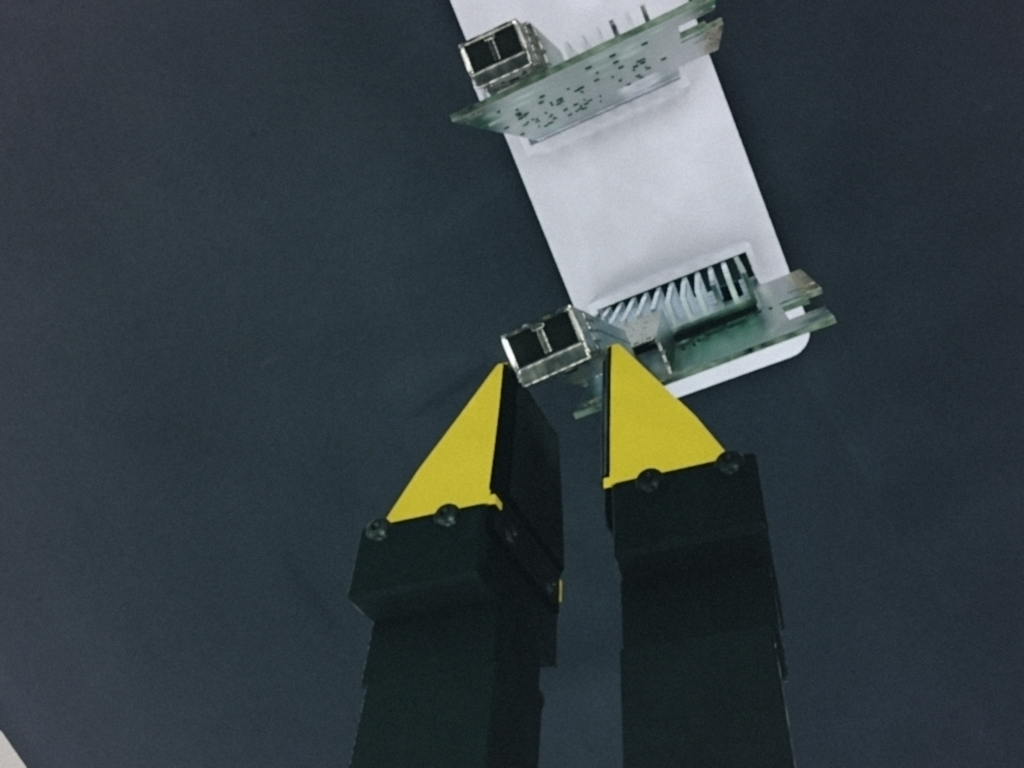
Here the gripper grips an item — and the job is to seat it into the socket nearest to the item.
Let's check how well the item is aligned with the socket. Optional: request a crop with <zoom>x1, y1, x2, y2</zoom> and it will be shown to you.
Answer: <zoom>500, 260, 690, 450</zoom>
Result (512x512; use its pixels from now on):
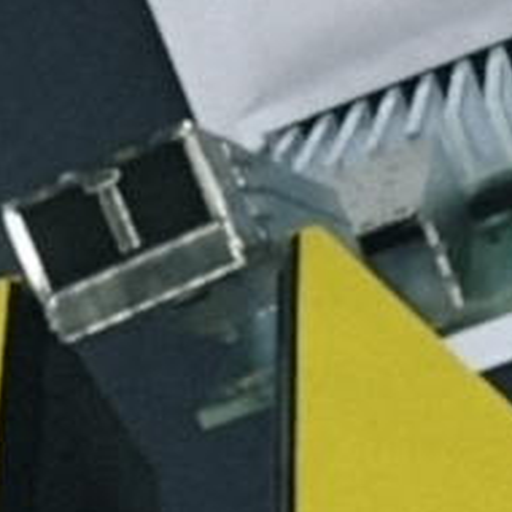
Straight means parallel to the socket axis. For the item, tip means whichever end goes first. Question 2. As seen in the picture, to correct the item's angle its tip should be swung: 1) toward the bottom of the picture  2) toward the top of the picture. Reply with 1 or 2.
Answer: 2
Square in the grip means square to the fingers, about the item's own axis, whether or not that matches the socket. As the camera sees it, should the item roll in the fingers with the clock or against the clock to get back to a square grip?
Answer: with the clock
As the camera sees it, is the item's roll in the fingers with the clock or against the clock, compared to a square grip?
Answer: against the clock
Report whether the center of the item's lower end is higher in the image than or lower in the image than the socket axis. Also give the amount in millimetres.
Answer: Higher, 2.9 mm
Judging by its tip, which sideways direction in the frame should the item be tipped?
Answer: Left
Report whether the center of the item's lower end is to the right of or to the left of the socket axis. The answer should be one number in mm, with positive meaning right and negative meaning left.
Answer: -6.5
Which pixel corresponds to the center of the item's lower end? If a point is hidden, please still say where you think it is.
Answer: x=283, y=266
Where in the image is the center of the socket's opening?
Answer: x=361, y=293
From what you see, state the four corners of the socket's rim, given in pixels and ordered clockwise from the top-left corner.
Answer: x=264, y=271, x=417, y=212, x=459, y=316, x=307, y=373
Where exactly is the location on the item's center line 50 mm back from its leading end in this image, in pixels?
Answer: x=142, y=229
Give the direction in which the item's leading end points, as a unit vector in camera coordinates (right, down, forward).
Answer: [0.28, 0.02, 0.96]
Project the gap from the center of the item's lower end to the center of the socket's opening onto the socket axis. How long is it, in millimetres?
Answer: Hard to tell when looking along the axis: about 0 to 11 mm. A side view would help.
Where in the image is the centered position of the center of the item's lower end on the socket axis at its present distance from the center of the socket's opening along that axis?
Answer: x=359, y=302
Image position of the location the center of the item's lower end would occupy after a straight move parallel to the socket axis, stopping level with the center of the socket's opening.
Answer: x=286, y=258
